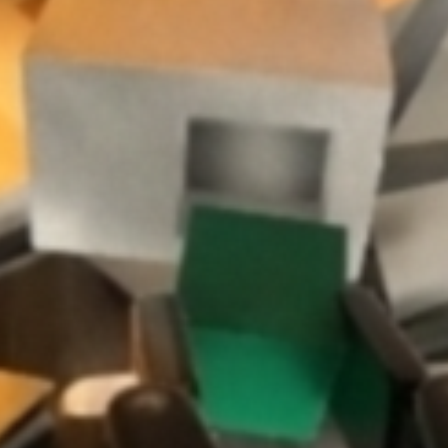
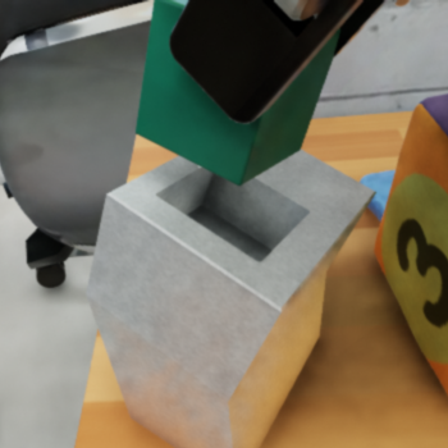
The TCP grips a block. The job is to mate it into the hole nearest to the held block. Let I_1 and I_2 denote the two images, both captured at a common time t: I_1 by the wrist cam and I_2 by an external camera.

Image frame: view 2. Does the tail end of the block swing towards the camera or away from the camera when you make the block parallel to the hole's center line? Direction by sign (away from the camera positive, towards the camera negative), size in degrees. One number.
-3

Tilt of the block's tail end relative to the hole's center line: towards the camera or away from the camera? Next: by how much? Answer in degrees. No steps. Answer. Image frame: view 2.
3° away
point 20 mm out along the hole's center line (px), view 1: (248, 250)
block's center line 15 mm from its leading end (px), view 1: (253, 325)
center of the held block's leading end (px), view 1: (259, 265)

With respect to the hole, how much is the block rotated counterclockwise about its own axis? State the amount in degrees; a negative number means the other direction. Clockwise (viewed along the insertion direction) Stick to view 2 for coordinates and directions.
-3

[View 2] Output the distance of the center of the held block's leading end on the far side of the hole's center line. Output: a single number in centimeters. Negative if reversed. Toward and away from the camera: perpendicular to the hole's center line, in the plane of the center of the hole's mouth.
+0.05
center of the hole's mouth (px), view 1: (253, 186)
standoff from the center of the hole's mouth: 1.39 cm

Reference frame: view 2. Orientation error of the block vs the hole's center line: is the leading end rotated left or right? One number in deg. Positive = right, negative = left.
+6

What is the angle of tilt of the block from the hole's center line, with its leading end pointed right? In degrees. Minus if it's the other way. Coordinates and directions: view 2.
+6
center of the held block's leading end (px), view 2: (220, 142)
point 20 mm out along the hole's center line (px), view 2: (265, 135)
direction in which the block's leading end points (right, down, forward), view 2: [-0.19, 0.78, 0.60]
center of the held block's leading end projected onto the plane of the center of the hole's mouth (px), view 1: (262, 222)
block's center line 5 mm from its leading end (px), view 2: (225, 123)
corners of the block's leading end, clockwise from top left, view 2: (133, 133), (206, 108), (300, 151), (239, 188)
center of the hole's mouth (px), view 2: (236, 203)
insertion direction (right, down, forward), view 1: [0.18, -0.61, 0.77]
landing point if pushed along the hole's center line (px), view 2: (204, 189)
